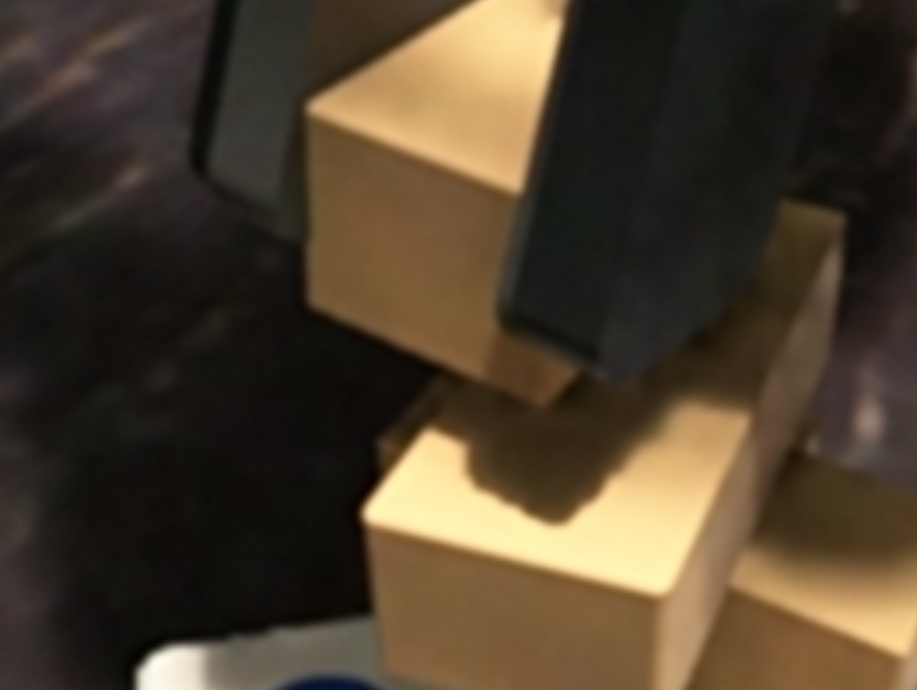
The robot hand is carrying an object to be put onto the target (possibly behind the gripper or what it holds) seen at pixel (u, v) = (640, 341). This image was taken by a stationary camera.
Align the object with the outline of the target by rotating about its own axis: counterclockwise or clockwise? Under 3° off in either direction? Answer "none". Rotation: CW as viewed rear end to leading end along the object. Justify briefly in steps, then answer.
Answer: Across its leading end, its midline runs from [410, 216] to [644, 312]
Matched to the target, that would run from [404, 222] to [649, 306]
So it's rolled about 4° clockwise
Final answer: counterclockwise
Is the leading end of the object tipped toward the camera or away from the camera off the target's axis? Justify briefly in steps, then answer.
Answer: If it were straight, the object would be seen about 48° from end-on
It's seen about 50° from end-on
Its rear end leans 50 - 48 = 2° away from the camera, so its leading end points toward the camera
Final answer: toward
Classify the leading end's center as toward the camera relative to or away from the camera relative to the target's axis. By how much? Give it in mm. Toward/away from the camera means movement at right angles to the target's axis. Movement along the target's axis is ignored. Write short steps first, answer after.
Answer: Leading end at [524, 263], target at [640, 341]
Gap along the axis ≈ 5.7 mm
Pushed straight on, it lands at [525, 328]
Its miss has a component of 17.2 px away from the camera
Scale that way ≈ 11.09 px/mm
Offset = 17.2 / 11.09 = 1.6 mm
Final answer: away, 1.6 mm
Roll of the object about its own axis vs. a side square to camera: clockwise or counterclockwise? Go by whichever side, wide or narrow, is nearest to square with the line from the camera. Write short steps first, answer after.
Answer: Across its leading end, its midline runs from [410, 216] to [644, 312]
Square to the camera, that would run from [382, 261] to [660, 264]
So it's rolled about 31° clockwise
Final answer: clockwise
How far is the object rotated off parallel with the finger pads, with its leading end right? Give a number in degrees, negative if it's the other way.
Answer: 0
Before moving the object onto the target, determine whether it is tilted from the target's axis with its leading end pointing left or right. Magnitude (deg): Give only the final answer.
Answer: left, 3°
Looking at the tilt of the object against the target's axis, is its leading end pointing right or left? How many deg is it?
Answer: left, 3°
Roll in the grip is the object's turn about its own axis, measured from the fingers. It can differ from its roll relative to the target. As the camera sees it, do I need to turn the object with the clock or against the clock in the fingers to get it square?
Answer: with
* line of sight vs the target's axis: 45°
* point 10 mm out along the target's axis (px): [645, 225]
